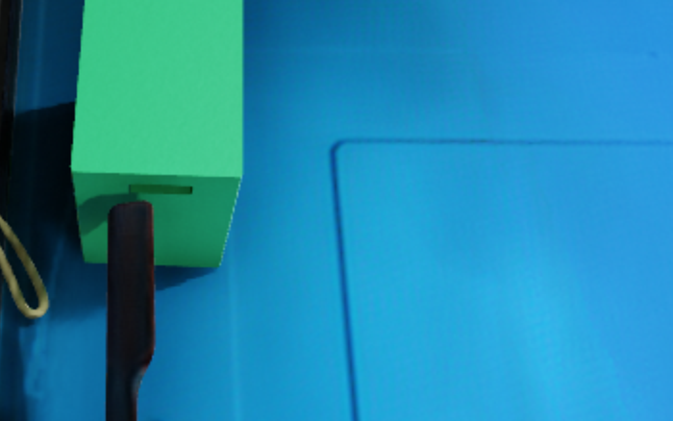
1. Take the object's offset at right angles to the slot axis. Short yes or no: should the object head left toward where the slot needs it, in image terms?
No
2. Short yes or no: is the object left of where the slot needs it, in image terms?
Yes
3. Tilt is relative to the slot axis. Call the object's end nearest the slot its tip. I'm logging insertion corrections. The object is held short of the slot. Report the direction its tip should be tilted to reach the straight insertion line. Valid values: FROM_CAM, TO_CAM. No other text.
FROM_CAM
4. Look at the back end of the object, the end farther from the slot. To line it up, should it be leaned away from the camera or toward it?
Toward it
